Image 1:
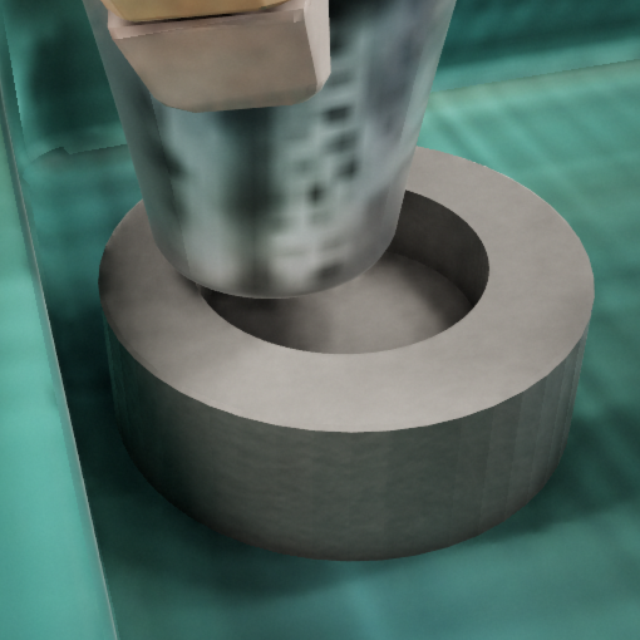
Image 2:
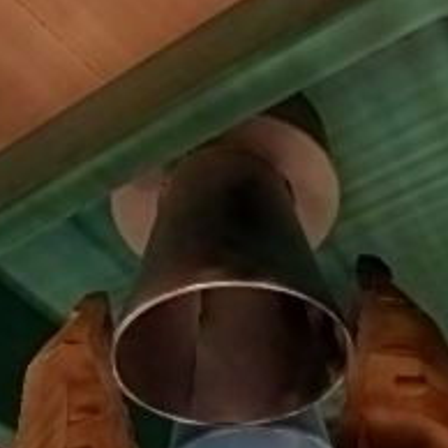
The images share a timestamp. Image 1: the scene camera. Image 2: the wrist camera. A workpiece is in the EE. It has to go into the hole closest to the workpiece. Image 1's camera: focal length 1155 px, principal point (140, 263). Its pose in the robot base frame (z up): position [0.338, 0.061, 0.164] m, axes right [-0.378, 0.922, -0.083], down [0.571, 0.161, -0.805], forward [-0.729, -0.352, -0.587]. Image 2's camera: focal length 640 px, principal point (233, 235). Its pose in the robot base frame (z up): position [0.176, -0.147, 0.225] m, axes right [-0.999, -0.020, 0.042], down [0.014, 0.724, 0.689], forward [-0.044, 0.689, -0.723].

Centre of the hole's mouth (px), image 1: (338, 258)
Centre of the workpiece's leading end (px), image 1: (272, 230)
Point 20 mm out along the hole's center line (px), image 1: (339, 166)
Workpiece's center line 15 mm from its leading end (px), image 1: (271, 161)
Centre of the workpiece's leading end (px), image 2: (225, 191)
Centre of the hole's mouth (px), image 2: (226, 208)
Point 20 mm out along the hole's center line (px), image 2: (228, 244)
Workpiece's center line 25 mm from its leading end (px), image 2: (227, 238)
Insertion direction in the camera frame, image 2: [-0.04, -0.69, 0.72]
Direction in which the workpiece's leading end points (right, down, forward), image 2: [-0.03, -0.69, 0.72]
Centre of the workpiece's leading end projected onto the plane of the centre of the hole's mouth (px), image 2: (224, 184)
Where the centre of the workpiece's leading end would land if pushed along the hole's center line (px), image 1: (273, 249)

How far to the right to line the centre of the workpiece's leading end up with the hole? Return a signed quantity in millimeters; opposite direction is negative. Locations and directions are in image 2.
0

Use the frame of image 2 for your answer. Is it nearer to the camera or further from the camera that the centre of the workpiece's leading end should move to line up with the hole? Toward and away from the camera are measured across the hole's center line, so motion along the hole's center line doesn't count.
Further

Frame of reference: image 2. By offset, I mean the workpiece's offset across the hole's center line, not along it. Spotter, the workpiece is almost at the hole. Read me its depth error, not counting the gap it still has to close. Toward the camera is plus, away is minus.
+12 mm
